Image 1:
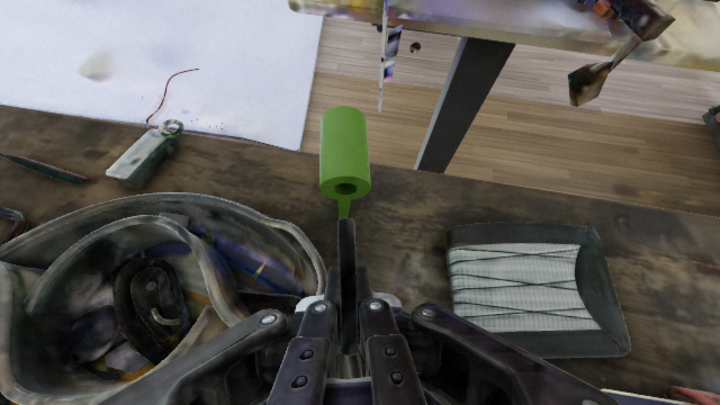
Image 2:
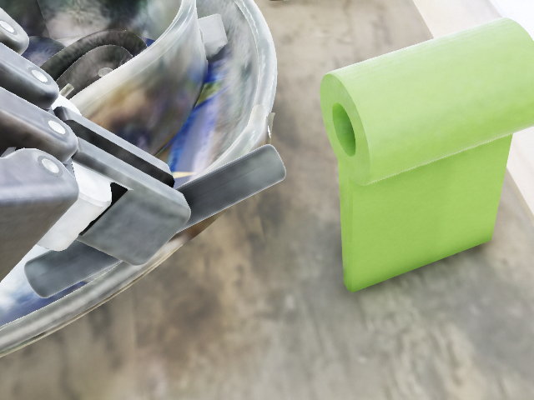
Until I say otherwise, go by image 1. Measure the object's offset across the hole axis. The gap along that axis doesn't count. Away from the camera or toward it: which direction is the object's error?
Away from the camera.
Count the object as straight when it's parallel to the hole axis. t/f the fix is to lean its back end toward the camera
true
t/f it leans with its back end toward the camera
false
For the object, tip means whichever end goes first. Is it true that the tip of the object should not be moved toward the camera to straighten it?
Yes
